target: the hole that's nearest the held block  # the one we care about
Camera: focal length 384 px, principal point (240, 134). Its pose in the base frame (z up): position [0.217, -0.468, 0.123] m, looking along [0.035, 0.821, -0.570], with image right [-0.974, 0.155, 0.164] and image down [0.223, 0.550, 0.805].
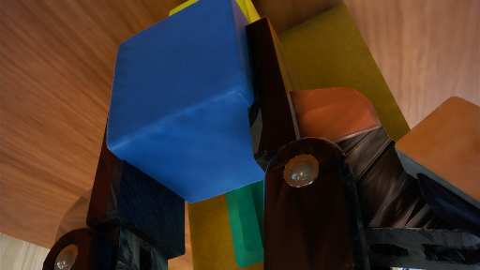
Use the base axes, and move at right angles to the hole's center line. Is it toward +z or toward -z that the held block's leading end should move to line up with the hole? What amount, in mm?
0 mm
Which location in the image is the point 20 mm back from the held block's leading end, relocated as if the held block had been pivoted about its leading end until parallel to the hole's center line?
(196, 94)
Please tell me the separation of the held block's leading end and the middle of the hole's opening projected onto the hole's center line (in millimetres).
35
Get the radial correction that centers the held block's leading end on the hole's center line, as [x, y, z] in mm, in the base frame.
[-0.4, -0.1, 0.0]
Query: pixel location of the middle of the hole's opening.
(283, 185)
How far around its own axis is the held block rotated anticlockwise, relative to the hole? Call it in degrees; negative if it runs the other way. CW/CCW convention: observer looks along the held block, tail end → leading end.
-2
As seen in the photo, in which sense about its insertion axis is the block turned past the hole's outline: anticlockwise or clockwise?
clockwise
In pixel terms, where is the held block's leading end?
(236, 136)
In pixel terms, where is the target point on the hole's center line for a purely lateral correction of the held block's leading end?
(237, 135)
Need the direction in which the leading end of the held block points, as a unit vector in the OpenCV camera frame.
[0.45, 0.49, 0.74]
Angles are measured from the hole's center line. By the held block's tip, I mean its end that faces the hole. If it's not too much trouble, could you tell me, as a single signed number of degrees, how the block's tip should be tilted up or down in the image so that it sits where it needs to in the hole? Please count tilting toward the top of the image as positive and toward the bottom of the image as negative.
+2°
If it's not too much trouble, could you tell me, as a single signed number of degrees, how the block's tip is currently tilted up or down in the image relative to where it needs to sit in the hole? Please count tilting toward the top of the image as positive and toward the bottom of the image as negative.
-2°
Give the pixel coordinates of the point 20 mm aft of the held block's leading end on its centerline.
(194, 91)
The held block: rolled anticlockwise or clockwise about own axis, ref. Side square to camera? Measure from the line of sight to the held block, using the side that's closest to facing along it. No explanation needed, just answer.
clockwise
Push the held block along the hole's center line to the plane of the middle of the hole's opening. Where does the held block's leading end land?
(282, 185)
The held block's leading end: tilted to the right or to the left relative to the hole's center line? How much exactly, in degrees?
1° right
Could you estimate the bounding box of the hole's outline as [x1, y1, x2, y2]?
[229, 122, 353, 253]
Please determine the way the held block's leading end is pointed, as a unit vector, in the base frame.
[-0.30, 0.95, 0.05]
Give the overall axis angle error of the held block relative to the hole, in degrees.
3
